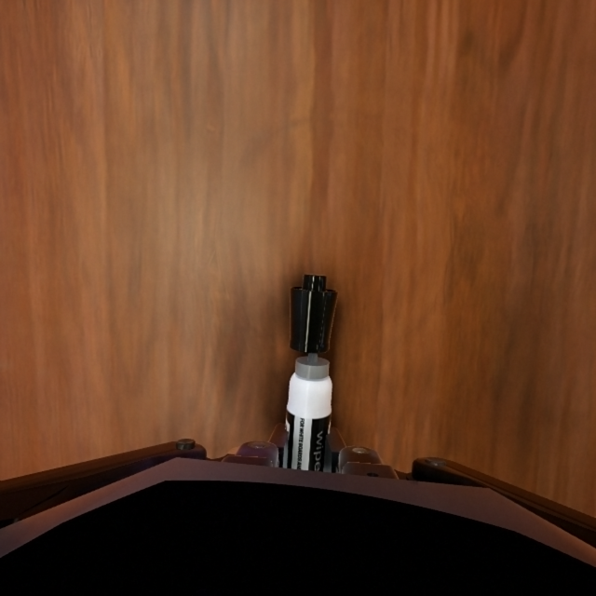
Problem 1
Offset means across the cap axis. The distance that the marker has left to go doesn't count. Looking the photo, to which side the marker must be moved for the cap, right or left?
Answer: Left

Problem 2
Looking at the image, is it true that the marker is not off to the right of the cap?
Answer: No
